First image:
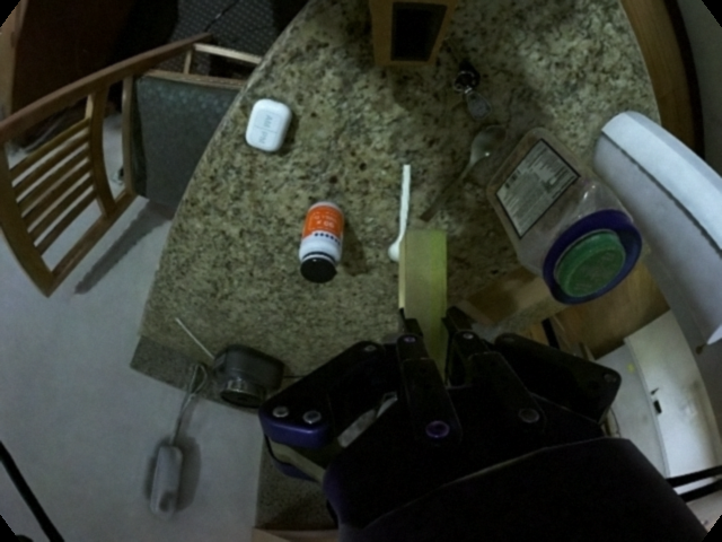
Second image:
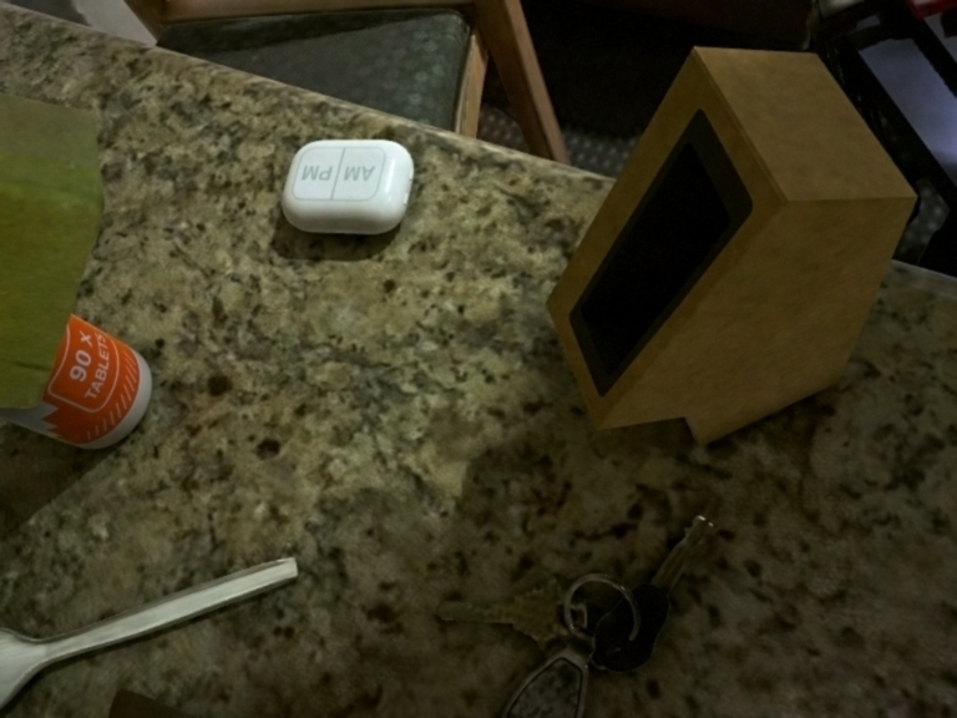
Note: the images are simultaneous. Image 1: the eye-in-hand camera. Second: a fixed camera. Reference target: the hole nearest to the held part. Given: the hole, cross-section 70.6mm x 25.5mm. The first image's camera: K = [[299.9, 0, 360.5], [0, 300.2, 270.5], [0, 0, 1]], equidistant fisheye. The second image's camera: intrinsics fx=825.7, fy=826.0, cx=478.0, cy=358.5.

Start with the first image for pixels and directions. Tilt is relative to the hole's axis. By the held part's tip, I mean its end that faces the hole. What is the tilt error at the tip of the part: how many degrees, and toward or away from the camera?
16° away from the camera

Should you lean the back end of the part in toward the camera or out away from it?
away

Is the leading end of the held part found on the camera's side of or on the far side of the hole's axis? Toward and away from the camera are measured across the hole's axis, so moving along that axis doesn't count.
camera's side

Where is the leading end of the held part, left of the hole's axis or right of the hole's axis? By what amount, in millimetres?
left, 0.4 mm

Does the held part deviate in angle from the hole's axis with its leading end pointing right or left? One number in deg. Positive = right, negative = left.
-3
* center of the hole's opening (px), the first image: (414, 36)
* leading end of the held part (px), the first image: (418, 236)
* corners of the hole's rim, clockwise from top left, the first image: (397, 9), (441, 11), (426, 57), (394, 56)
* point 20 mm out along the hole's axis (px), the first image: (416, 61)
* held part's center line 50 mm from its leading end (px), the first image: (419, 317)
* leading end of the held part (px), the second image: (68, 277)
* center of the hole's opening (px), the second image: (644, 272)
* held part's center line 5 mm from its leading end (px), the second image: (39, 275)
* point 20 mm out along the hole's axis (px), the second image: (579, 276)
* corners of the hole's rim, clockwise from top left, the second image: (688, 139), (733, 220), (608, 380), (579, 310)
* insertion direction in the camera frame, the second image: [0.92, -0.10, 0.38]
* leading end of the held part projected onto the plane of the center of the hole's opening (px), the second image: (658, 244)
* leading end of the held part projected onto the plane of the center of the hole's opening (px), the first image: (413, 30)

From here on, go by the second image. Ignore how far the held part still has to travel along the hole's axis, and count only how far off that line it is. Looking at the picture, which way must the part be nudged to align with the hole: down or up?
Down

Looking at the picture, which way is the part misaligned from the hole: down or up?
Up
